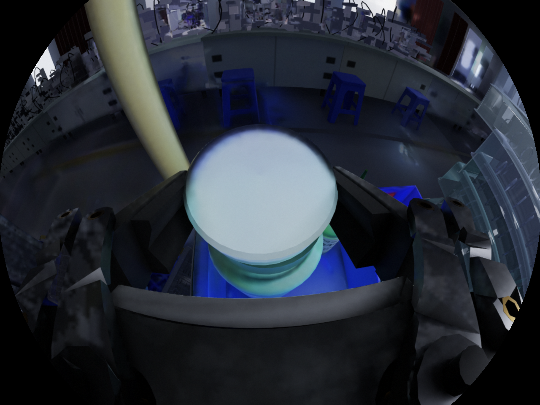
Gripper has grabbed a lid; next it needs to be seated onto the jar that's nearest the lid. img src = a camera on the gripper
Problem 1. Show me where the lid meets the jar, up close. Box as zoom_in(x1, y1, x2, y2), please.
zoom_in(120, 90, 360, 330)
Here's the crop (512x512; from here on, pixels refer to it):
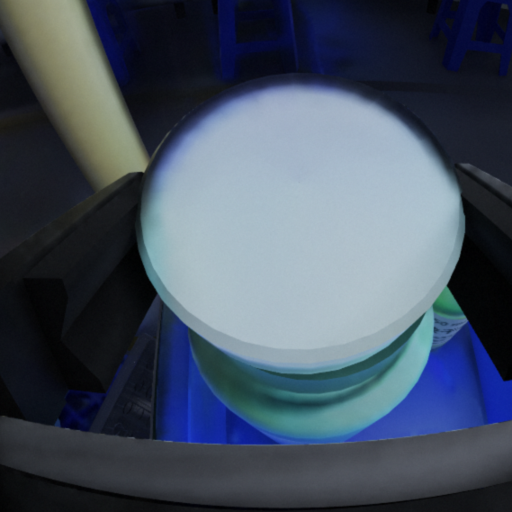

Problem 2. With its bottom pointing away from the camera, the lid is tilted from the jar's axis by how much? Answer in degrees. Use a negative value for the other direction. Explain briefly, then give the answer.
Bottom at [300, 229]
10 mm back along its center line: [299, 207]
If it were straight, that would be at [299, 203]
The difference has a component of 4.6 px closer to the camera
At about 3.77 px/mm, that's 4.6 / 3.77 = 1.2 mm
Its back end leans asin(1.2 / 10) = 7° that way, so its bottom points farther from the camera
Answer: 7

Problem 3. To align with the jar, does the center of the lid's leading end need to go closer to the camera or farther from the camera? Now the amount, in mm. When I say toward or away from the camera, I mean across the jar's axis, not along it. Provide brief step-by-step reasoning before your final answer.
Bottom at [300, 229], jar at [312, 254]
Gap along the axis ≈ 5.6 mm
Pushed straight on, it lands at [301, 241]
Its miss has a component of 13.3 px farther from the camera
Scale that way ≈ 3.54 px/mm
Offset = 13.3 / 3.54 = 3.8 mm
Answer: closer, 3.8 mm
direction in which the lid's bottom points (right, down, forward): [-0.03, 0.42, 0.91]
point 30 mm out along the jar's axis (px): [313, 170]
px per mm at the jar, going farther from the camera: 3.6
